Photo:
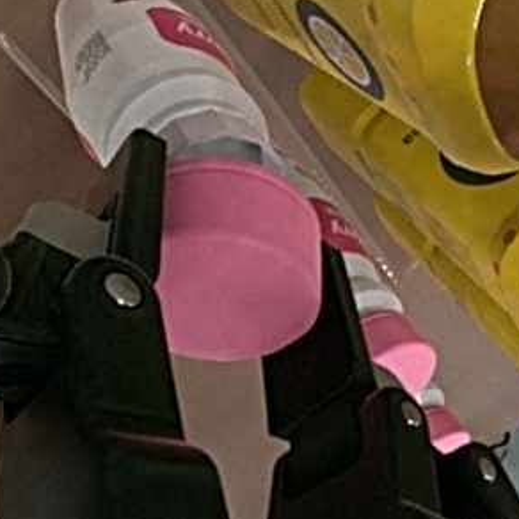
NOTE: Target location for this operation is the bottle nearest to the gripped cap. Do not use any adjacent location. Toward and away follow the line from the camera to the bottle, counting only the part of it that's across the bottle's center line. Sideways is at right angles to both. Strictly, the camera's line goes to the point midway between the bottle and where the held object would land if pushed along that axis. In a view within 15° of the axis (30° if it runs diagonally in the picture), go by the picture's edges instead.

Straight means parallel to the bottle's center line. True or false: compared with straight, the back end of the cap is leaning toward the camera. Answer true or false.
false

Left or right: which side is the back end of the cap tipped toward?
Left

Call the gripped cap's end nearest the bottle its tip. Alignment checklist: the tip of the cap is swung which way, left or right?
right

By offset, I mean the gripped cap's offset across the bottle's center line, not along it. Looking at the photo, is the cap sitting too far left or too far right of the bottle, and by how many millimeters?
Too far left, 2.8 mm

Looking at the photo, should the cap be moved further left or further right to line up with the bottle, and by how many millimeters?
Further right, 2.8 mm

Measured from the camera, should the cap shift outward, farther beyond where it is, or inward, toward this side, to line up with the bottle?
Outward

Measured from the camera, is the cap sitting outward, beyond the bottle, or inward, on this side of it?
Inward

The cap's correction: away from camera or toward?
Away from the camera.
